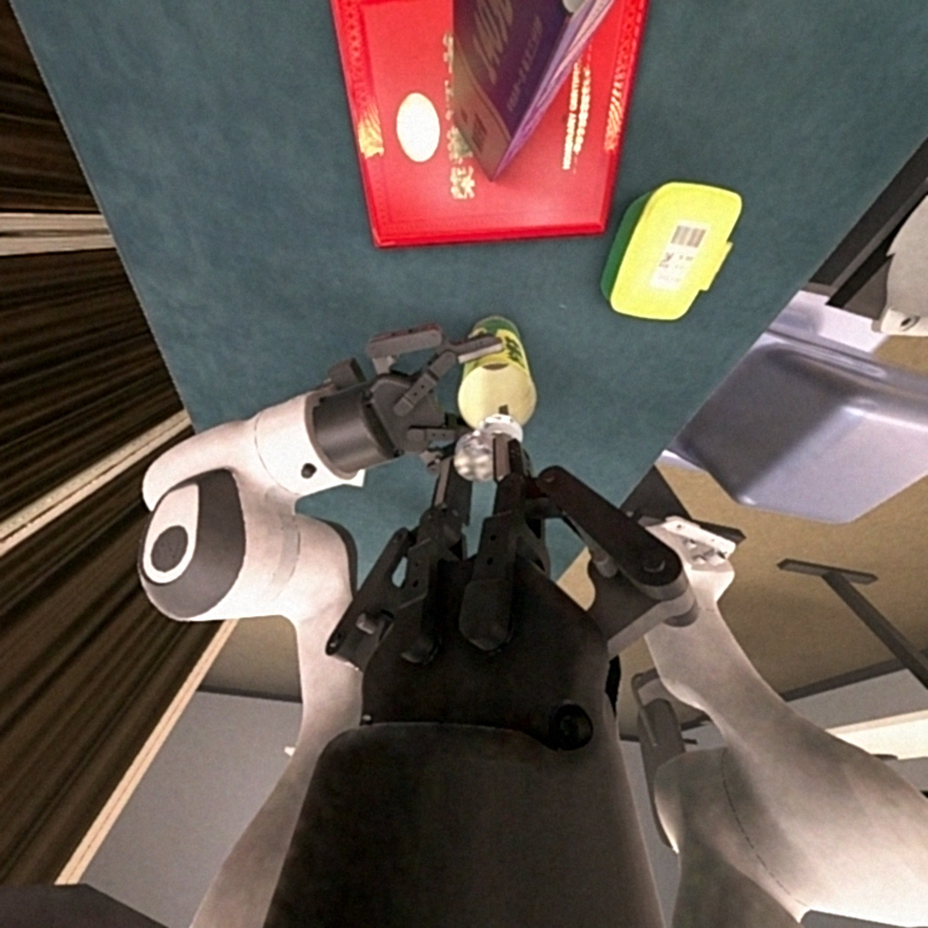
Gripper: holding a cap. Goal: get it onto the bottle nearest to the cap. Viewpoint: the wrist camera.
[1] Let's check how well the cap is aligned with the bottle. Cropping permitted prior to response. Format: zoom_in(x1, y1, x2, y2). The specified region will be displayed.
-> zoom_in(400, 380, 540, 520)
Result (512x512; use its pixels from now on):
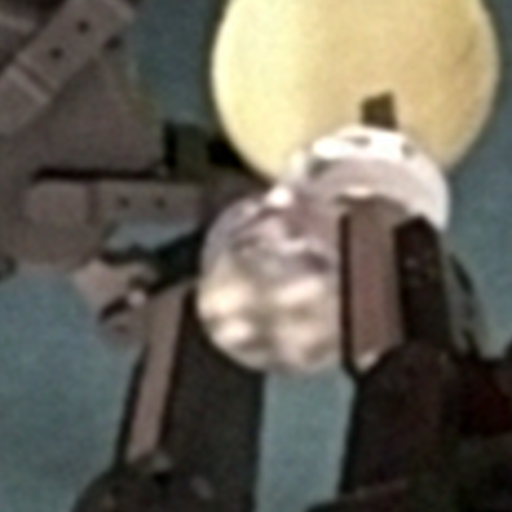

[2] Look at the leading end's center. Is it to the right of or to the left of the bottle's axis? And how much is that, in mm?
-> 12 mm left

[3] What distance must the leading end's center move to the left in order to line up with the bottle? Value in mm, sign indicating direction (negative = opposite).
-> -12

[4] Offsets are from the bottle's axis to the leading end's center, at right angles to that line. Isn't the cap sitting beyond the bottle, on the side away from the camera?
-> No

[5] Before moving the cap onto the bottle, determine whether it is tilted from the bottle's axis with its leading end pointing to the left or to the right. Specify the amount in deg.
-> 2° right
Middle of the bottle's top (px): [360, 244]
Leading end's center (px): [290, 263]
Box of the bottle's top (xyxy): [288, 184, 431, 300]
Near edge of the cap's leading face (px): [286, 189]
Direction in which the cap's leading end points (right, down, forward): [0.09, -0.62, 0.78]
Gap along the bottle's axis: 14 mm
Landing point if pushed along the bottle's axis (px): [291, 214]
